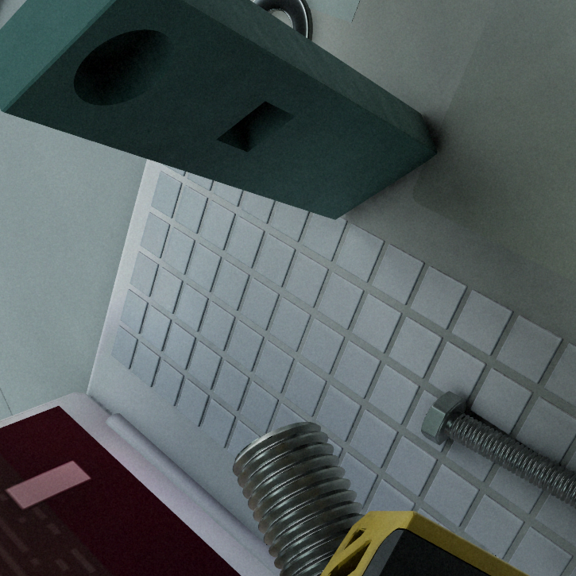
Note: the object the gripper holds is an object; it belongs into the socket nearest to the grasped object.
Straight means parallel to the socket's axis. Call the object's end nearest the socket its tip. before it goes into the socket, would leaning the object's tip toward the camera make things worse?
no

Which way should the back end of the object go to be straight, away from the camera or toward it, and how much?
Away from the camera, 10 degrees.

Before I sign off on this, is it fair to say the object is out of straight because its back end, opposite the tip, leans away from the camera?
No

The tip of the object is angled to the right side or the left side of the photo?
It is angled to the left side.

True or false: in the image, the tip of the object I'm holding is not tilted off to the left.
False

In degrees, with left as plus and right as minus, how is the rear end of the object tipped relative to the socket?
-3°
